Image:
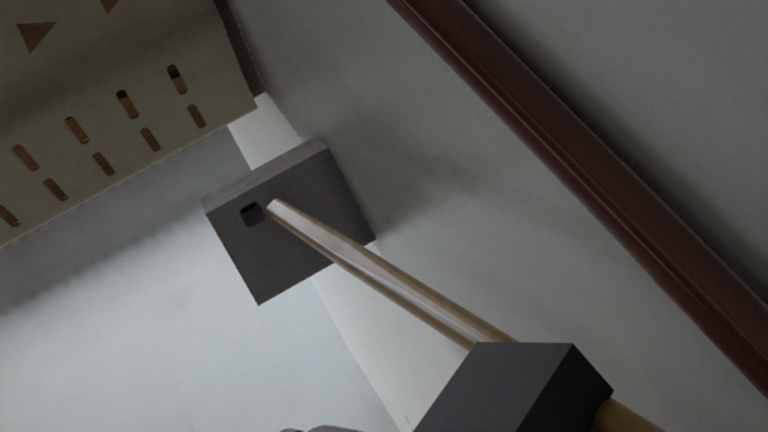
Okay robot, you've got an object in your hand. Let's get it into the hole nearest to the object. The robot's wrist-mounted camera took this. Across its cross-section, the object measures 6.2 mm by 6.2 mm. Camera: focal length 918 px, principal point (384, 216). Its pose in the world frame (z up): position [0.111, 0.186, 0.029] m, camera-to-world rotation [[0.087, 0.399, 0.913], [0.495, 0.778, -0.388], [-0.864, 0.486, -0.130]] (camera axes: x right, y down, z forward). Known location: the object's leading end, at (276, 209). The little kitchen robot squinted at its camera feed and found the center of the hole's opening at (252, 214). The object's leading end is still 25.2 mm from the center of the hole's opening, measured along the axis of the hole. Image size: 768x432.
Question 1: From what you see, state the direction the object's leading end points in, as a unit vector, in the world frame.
[0.79, -0.60, 0.07]
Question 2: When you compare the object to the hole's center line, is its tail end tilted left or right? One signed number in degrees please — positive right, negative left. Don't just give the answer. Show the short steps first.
Leading end at (276, 209)
50 mm back along its center line: (309, 230)
If it were straight, that would be at (300, 239)
The difference has a component of 9.3 px right
At about 3.65 px/mm, that's 9.3 / 3.65 = 2.5 mm
Its tail end leans asin(2.5 / 50) = 3° that way, so its leading end points left
So: 3
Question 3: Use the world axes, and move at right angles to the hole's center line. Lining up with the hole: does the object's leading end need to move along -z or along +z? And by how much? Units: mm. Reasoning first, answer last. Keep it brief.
Move right ≈ -5.3 mm, along [0.28, 0.36, -0.89]
Move toward the bottom of the picture ≈ 6.0 mm, along [0.56, 0.70, 0.45]
z: -5.3 × -0.89 + 6.0 × 0.45 = 7.4 mm
So: +z, 7.4 mm
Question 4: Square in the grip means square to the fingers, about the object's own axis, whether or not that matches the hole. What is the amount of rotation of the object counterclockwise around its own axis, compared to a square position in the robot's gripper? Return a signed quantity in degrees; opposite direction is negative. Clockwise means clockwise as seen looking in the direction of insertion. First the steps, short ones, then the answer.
Across its leading end, its midline runs from (270, 216) to (283, 202)
Square in the fingers, that would run from (269, 215) to (283, 202)
So it's rolled about 2° counterclockwise
So: 2
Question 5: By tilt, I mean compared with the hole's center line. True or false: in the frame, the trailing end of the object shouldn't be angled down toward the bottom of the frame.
False
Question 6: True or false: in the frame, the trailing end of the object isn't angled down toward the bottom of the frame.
True
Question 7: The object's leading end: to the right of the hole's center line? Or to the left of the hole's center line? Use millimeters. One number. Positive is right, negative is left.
5.3
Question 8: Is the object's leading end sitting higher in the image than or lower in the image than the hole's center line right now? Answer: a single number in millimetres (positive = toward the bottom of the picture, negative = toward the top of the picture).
-6.0
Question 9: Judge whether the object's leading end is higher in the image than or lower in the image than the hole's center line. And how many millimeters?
higher, 6.0 mm
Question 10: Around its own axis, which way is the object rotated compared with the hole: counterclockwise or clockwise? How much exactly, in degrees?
counterclockwise, 16 degrees
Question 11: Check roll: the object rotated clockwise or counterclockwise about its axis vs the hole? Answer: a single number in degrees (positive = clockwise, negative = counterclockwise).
-16
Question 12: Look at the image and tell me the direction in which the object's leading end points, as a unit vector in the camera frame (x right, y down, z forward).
[-0.29, -0.12, 0.95]
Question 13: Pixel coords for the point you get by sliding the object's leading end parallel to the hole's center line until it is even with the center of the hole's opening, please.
(267, 197)
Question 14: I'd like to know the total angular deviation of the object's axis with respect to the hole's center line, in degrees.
4 degrees
